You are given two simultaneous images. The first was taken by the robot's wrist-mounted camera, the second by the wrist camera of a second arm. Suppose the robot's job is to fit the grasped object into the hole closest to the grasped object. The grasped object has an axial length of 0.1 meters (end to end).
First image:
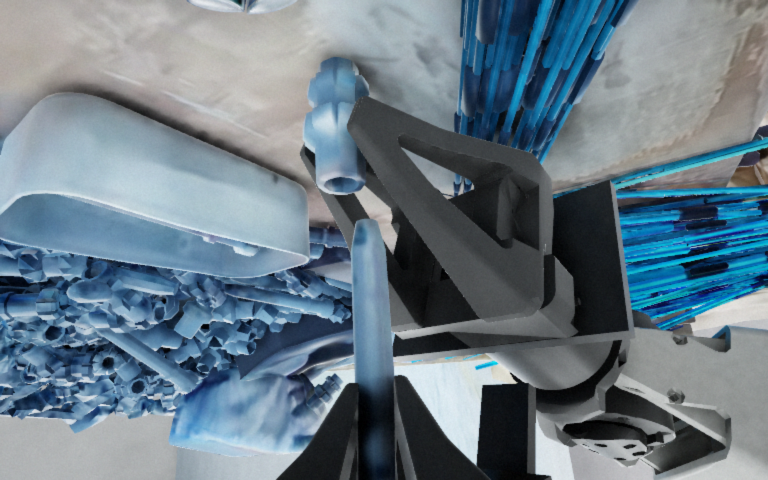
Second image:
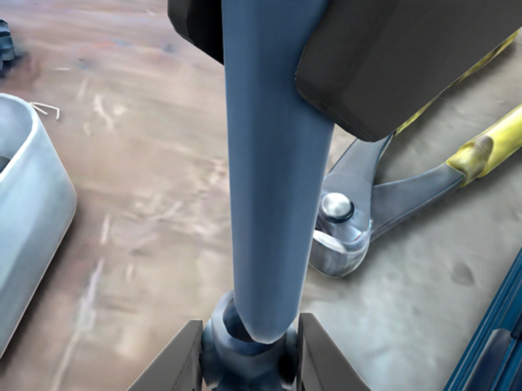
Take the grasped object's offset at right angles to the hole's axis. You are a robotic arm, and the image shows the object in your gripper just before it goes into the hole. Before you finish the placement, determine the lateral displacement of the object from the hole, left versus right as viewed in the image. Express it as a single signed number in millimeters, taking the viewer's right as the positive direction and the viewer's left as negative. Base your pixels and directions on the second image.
+3.0 mm
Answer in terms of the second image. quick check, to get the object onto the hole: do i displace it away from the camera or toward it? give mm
away from the camera, 6.9 mm
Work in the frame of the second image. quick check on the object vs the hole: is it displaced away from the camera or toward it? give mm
toward the camera, 6.9 mm
